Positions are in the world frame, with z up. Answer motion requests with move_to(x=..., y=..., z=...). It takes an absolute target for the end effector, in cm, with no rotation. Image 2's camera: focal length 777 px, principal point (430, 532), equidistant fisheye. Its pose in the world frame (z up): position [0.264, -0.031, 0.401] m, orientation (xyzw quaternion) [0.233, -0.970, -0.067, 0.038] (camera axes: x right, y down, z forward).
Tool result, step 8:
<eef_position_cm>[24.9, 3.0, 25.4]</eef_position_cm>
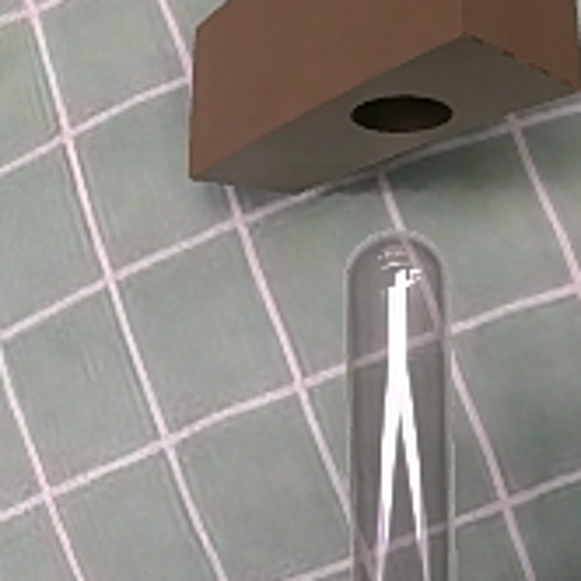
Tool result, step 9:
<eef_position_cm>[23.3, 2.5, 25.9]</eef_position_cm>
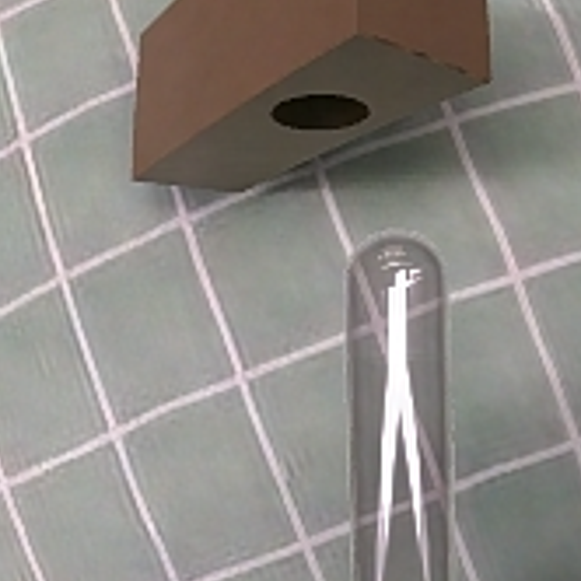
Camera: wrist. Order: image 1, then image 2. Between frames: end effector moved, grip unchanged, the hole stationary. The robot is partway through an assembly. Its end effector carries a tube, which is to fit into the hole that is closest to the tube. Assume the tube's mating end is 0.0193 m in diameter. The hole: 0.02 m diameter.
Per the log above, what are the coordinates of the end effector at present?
[23.3, 2.5, 25.9]
